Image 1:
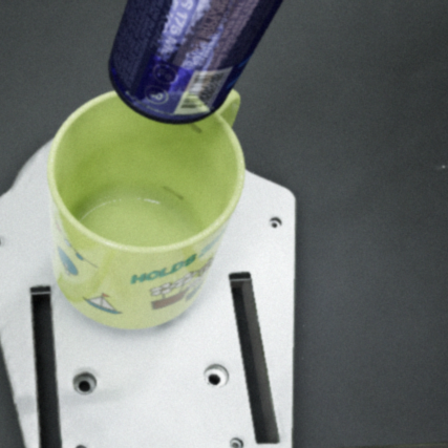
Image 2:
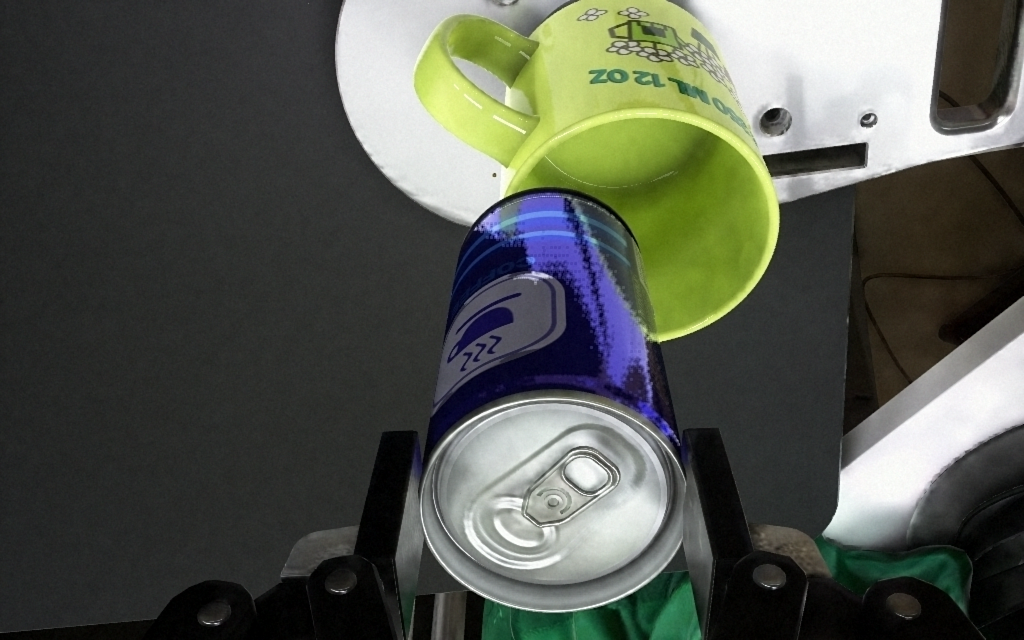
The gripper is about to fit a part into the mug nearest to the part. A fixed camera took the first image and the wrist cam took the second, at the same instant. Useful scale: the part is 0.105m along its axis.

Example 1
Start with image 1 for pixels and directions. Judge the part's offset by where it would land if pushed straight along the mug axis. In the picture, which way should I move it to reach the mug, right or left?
left
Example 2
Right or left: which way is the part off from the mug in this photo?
It's off to the right.
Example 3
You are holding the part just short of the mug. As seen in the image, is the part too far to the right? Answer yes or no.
Yes
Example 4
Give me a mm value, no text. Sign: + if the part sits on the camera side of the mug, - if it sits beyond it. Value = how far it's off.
-28.0
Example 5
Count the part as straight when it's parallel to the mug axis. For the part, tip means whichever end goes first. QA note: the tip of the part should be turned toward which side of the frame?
Right
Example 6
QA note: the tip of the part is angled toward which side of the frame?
Left
